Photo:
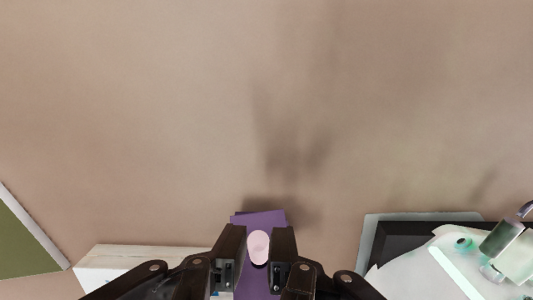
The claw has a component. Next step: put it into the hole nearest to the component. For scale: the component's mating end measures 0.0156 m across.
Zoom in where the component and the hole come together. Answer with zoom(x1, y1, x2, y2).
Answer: zoom(210, 200, 310, 300)
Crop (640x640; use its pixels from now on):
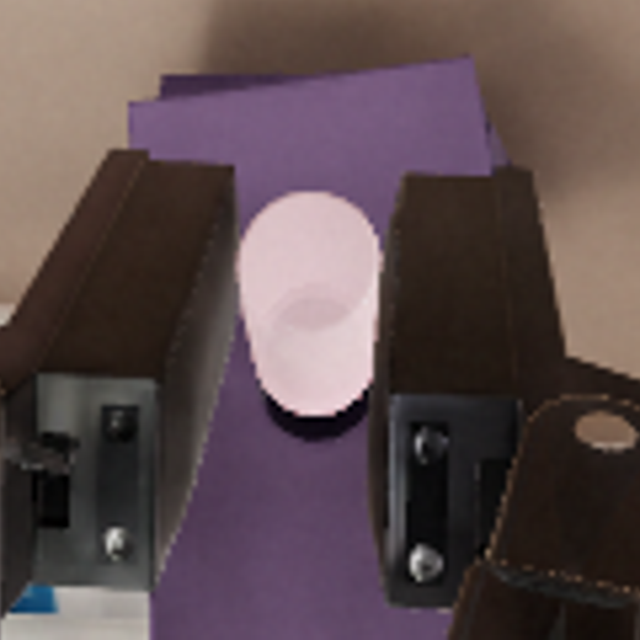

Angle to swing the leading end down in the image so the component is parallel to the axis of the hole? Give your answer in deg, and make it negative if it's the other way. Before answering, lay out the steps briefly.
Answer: Leading end at (315, 348)
30 mm back along its center line: (309, 268)
If it were straight, that would be at (310, 264)
The difference has a component of 3.3 px down in the image
At about 9.46 px/mm, that's 3.3 / 9.46 = 0.3 mm
Its back end leans asin(0.3 / 30) = 1° that way, so its leading end points up in the image
Answer: 1

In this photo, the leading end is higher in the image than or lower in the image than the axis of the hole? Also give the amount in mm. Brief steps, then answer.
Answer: Leading end at (315, 348), hole at (317, 374)
Gap along the axis ≈ 20.9 mm
Pushed straight in, it lands at (318, 394)
Its miss has a component of 19.8 px down in the image
Scale that way ≈ 7.94 px/mm
Offset = 19.8 / 7.94 = 2.5 mm
Answer: Lower, 2.5 mm
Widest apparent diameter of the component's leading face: 132 px
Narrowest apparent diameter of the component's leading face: 123 px
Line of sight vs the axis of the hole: 15 degrees
